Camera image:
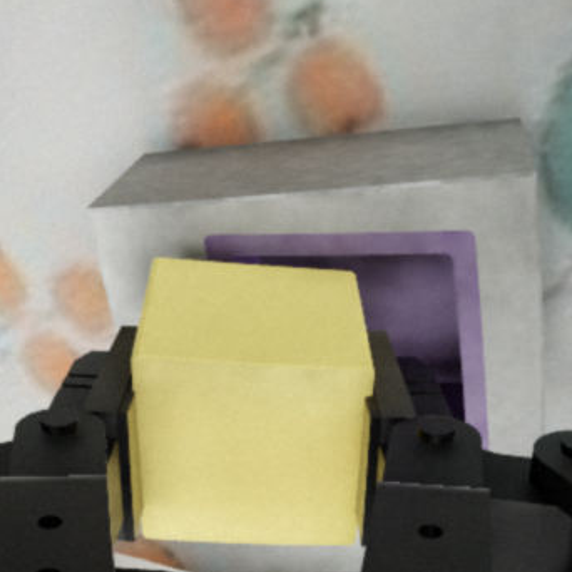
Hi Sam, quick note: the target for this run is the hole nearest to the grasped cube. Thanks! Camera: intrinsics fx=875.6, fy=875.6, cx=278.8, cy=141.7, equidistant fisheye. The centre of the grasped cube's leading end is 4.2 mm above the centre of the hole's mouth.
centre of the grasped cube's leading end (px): (253, 351)
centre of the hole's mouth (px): (352, 352)
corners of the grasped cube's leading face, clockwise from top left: (152, 255), (356, 258), (345, 434), (161, 431)
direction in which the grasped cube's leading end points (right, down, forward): [-0.01, -0.29, 0.96]
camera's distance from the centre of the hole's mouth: 16.6 cm
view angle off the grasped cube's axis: 31°
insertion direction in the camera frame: [0.18, -0.29, 0.94]
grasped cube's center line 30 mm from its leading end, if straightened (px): (213, 446)
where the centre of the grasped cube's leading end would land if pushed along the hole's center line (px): (258, 340)
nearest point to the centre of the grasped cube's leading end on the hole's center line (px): (350, 363)

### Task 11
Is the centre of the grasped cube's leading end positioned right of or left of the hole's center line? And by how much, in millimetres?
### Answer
left, 17.6 mm

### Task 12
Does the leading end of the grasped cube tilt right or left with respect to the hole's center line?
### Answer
left

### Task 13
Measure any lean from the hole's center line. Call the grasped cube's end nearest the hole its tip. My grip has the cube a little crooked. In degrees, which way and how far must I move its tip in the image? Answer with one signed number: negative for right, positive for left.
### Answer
-10°

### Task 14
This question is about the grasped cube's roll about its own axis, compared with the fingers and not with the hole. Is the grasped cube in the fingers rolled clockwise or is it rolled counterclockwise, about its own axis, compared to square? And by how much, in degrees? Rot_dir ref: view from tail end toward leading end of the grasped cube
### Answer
0°

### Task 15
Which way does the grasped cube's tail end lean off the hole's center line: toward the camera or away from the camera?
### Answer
toward

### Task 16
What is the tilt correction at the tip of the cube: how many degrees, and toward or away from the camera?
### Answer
3° toward the camera

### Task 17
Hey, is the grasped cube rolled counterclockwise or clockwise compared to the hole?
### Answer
clockwise

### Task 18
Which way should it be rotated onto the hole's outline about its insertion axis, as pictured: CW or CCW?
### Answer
CCW
